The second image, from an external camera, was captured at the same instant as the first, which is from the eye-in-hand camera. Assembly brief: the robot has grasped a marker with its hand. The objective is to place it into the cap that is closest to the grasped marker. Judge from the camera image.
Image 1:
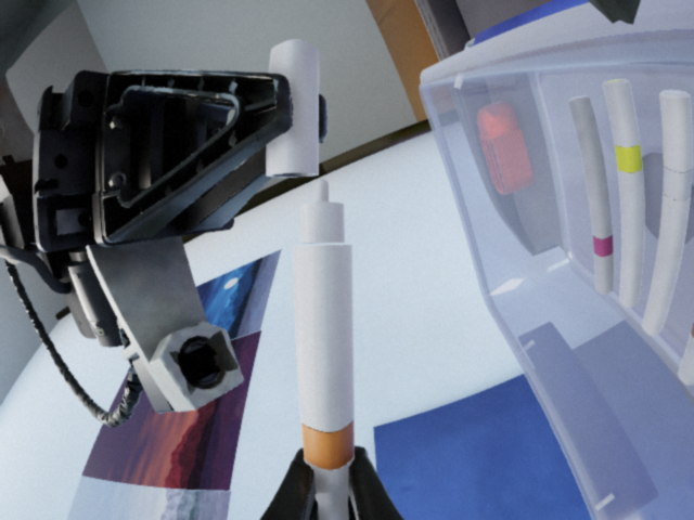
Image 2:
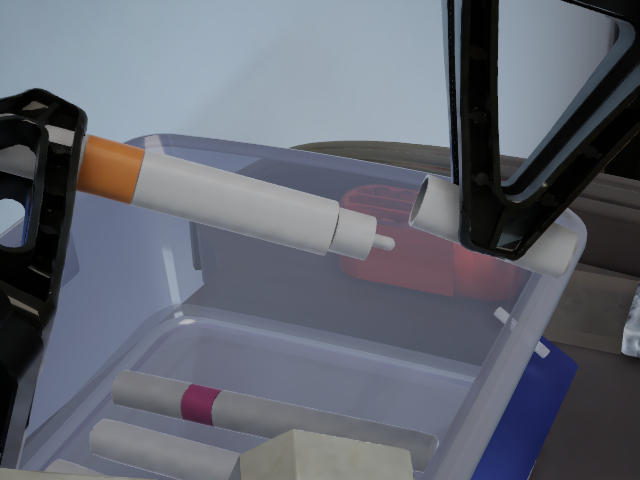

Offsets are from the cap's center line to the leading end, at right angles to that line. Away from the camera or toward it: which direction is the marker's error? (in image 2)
Toward the camera.
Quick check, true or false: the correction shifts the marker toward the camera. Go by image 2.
False
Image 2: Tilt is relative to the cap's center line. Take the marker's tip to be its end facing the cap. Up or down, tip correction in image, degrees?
Down 5°
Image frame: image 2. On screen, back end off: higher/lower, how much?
Lower, 5°
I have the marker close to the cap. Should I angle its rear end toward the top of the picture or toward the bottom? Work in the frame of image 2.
Top
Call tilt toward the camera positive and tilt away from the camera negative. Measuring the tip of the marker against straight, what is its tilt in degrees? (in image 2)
-6°
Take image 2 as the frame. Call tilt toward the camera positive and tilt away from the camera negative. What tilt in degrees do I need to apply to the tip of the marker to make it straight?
+6°
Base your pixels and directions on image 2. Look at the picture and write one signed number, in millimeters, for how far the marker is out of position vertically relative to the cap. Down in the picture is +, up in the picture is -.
+12 mm
